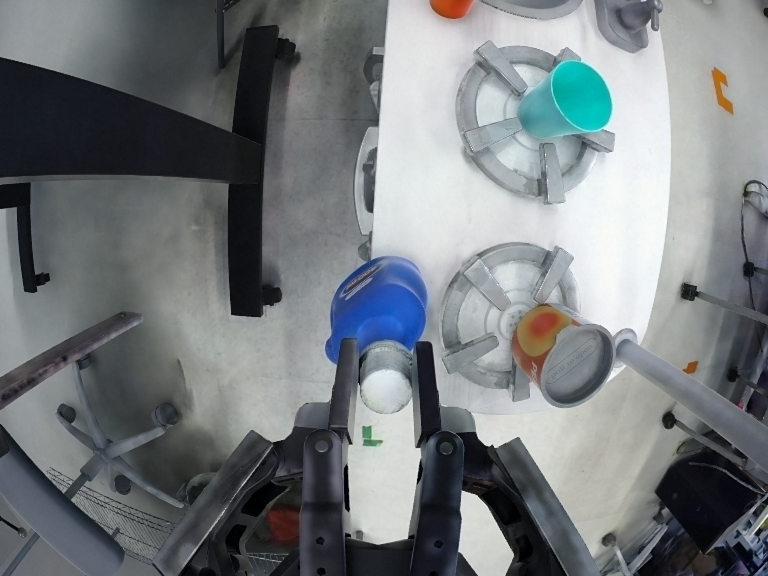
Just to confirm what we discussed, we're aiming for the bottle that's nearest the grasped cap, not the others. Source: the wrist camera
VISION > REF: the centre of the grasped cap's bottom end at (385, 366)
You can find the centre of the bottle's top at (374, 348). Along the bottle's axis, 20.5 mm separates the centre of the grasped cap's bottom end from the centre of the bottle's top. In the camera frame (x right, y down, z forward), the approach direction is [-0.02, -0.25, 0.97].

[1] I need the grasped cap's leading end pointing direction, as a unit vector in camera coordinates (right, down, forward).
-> [0.00, -0.18, 0.98]
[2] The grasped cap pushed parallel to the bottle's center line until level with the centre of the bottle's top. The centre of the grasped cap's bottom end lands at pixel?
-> (384, 347)
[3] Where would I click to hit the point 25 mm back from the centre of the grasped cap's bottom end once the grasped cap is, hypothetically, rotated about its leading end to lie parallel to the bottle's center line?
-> (387, 397)
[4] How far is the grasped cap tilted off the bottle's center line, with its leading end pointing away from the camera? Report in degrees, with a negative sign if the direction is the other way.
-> 4
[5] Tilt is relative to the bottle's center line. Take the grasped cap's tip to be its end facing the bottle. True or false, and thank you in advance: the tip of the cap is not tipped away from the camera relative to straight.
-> False
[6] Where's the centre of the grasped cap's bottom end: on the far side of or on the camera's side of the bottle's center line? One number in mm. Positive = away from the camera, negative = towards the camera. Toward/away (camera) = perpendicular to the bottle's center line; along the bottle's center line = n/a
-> 0
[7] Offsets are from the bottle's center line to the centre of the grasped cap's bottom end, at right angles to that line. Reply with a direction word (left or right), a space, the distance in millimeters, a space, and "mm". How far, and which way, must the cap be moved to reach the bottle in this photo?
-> left 5 mm
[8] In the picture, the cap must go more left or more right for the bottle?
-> More left
